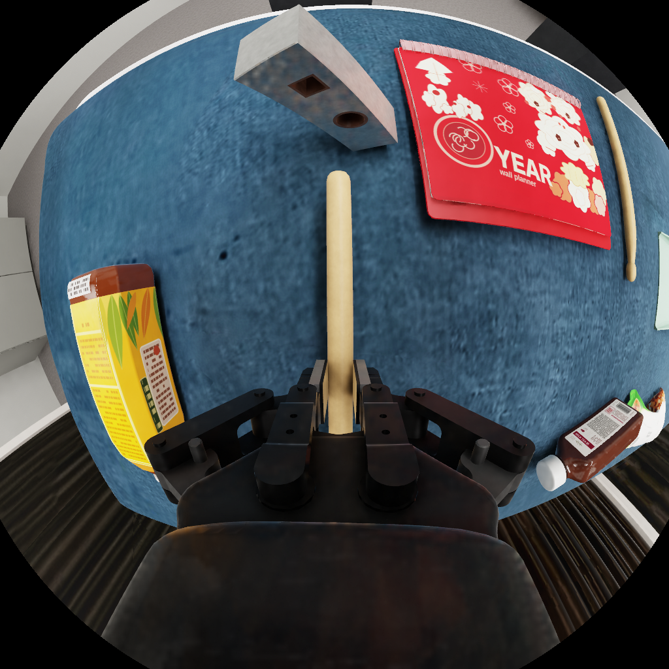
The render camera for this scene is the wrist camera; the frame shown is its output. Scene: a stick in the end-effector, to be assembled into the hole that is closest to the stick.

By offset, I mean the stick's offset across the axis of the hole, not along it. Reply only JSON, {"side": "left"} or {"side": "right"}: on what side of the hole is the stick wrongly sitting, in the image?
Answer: {"side": "left"}
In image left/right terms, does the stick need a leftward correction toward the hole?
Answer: No
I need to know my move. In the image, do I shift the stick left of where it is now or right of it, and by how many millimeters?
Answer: Right of it, 8.3 mm
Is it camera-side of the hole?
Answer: No.
